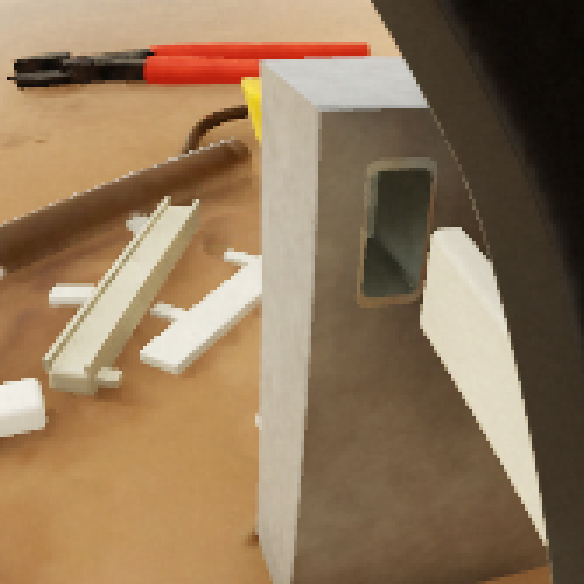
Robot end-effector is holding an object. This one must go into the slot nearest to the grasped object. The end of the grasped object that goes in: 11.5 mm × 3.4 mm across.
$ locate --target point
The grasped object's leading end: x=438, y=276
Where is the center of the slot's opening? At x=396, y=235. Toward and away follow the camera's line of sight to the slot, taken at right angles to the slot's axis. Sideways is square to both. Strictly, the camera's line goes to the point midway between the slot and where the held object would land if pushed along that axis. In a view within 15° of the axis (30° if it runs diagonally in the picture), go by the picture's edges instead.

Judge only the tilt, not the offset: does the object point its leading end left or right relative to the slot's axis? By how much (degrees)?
right, 4°

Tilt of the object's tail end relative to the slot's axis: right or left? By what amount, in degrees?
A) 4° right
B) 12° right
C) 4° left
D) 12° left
C

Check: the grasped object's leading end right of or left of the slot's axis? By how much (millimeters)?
right, 0.5 mm

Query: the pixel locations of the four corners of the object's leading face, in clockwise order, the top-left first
x=429, y=227, x=461, y=223, x=446, y=320, x=416, y=325

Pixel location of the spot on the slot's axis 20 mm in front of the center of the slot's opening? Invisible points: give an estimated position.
x=484, y=338

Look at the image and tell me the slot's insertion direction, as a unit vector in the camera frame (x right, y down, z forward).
[-0.15, -0.64, 0.75]

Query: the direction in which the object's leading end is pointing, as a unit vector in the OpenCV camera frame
[-0.15, -0.70, 0.69]

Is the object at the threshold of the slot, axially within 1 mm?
no

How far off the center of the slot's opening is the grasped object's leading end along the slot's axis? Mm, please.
9.6 mm

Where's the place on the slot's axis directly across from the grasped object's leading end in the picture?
x=434, y=278

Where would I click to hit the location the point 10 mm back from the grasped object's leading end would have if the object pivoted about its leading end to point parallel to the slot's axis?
x=487, y=332

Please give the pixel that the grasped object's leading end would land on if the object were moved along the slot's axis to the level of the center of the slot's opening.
x=400, y=233
